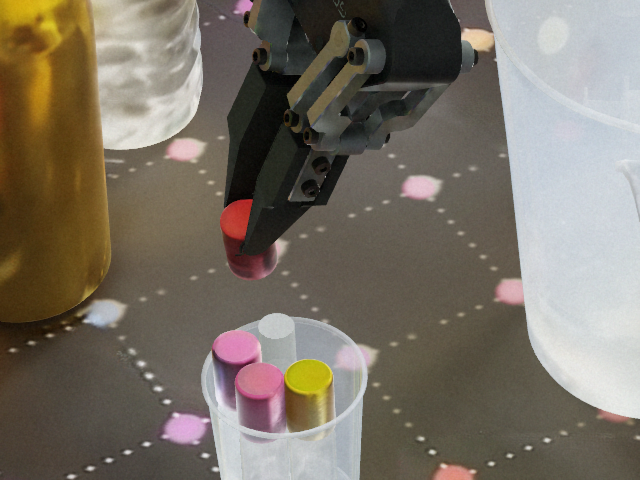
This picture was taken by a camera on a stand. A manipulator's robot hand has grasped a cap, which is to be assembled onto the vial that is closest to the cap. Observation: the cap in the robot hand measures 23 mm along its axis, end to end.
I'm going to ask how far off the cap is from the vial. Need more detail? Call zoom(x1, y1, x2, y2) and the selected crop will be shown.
zoom(80, 170, 350, 440)
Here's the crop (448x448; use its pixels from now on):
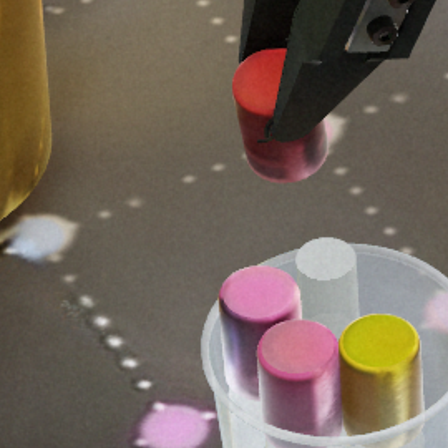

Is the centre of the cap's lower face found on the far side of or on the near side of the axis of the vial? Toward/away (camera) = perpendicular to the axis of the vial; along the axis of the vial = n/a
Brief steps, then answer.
Lower end at (287, 149), vial at (325, 258)
Gap along the axis ≈ 33.5 mm
Pushed straight on, it lands at (295, 267)
Its miss has a component of 6.6 px to the near side
Scale that way ≈ 3.41 px/mm
Offset = 6.6 / 3.41 = 1.9 mm
Answer: Near side

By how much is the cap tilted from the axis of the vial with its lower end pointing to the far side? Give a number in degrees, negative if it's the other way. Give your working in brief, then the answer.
If it were straight, the cap would be seen about 47° from end-on
It's seen about 37° from end-on
Its top leans 47 - 37 = 10° to the near side, so its lower end points to the far side
Answer: 10

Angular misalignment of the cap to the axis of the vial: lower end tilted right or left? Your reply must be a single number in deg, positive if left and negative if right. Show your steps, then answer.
Lower end at (287, 149)
20 mm back along its center line: (274, 89)
If it were straight, that would be at (282, 76)
The difference has a component of 8.5 px left
At about 5.06 px/mm, that's 8.5 / 5.06 = 1.7 mm
Its top leans asin(1.7 / 20) = 5° that way, so its lower end points right
Answer: -5

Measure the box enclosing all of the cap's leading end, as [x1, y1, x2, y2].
[246, 116, 328, 183]

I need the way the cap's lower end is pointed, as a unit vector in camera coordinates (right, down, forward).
[0.11, 0.60, 0.79]

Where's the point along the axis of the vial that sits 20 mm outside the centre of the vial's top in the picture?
(321, 189)
